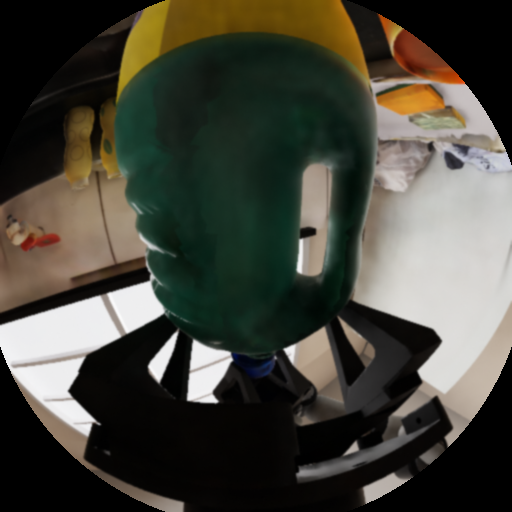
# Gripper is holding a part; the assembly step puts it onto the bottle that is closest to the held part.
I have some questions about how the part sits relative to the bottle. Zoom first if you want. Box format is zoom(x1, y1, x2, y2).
zoom(210, 300, 310, 400)
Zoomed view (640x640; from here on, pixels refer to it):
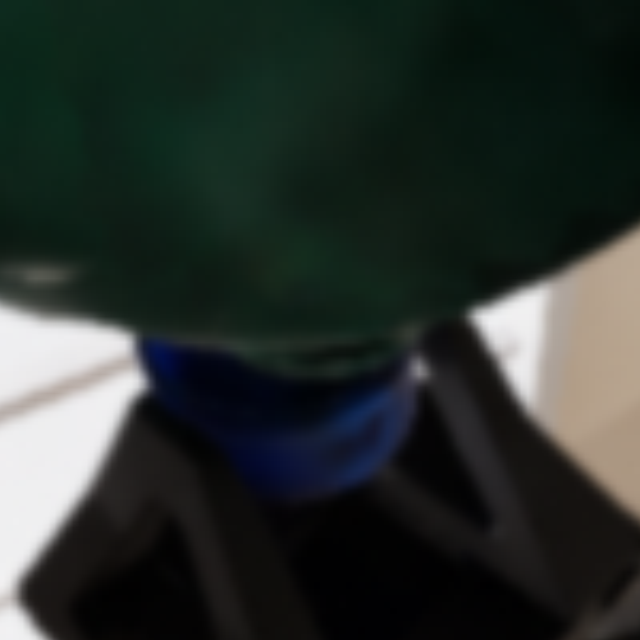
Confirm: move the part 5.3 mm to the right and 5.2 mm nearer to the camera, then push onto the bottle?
No. Tilt the part's rear end 2 deg to the left, pivoting on its leading end. Then make that move, and push it straight on.
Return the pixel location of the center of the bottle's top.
[318, 283]
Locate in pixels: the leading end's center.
[273, 308]
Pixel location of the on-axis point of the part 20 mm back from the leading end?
[290, 403]
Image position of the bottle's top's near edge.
[330, 380]
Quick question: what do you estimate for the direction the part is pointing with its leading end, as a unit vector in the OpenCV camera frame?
[-0.10, -0.92, -0.37]
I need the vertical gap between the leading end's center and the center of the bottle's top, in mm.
10.0 mm
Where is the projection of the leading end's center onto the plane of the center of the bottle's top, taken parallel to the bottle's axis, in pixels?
[267, 253]
